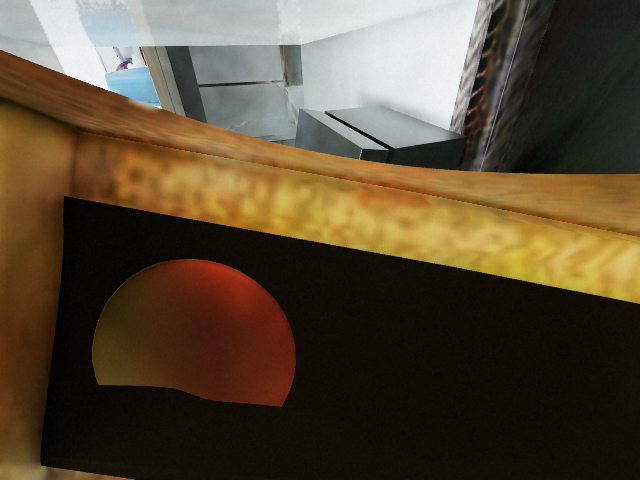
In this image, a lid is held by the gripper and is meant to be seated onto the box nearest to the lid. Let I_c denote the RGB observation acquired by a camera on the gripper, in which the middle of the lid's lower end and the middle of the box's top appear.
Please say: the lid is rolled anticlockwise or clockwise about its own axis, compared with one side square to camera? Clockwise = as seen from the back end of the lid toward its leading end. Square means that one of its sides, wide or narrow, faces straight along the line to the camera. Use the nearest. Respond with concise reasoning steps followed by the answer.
Across its leading end, its midline runs from [321, 239] to [347, 126]
Square to the camera, that would run from [334, 249] to [332, 126]
So it's rolled about 27° clockwise
=> Clockwise
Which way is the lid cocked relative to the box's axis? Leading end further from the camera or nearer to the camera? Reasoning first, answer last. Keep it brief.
If it were straight, the lid would be seen about 66° from end-on
It's seen about 60° from end-on
Its back end leans 66 - 60 = 6° nearer to the camera, so its leading end points further from the camera
=> Further
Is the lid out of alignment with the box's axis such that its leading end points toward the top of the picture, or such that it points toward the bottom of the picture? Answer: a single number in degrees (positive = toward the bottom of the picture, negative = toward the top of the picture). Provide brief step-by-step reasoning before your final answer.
Leading end at [333, 190]
10 mm back along its center line: [322, 190]
If it were straight, that would be at [322, 192]
The difference has a component of 1.9 px toward the top of the picture
At about 1.26 px/mm, that's 1.9 / 1.26 = 1.5 mm
Its back end leans asin(1.5 / 10) = 9° that way, so its leading end points toward the bottom of the picture
=> 9
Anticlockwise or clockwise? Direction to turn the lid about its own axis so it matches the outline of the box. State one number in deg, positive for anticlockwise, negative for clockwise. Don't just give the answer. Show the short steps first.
Across its leading end, its midline runs from [321, 239] to [347, 126]
Matched to the box, that would run from [322, 239] to [347, 126]
So it's rolled about 0°
=> 0
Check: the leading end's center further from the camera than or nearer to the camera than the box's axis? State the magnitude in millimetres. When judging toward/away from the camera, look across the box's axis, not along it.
Further, 1.0 mm
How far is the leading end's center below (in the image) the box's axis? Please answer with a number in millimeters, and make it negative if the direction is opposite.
-1.1
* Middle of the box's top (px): [348, 188]
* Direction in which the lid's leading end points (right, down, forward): [0.89, -0.11, 0.44]
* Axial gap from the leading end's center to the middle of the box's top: 13.2 mm
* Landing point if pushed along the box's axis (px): [347, 187]
